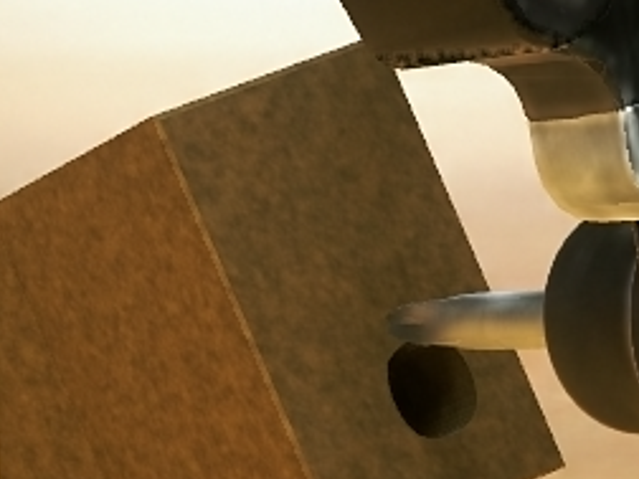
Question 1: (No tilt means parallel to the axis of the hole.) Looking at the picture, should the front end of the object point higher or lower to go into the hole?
lower
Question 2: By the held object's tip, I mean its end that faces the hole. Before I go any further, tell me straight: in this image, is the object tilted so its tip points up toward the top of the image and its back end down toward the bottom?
Yes
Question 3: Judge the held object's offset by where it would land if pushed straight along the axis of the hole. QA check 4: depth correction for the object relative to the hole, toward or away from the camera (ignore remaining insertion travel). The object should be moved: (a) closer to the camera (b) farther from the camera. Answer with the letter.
b
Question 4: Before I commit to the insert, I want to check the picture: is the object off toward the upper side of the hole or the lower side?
It's off toward the upper side in the picture.
